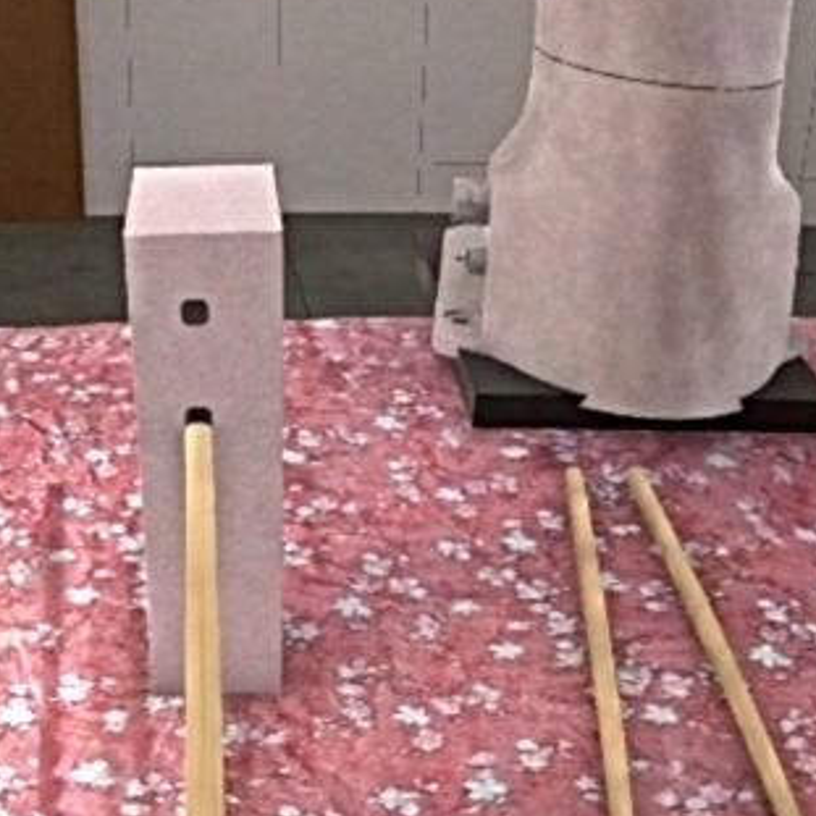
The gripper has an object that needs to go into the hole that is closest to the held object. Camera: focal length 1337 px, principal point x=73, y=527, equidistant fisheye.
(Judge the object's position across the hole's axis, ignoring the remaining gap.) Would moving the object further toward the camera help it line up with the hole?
No
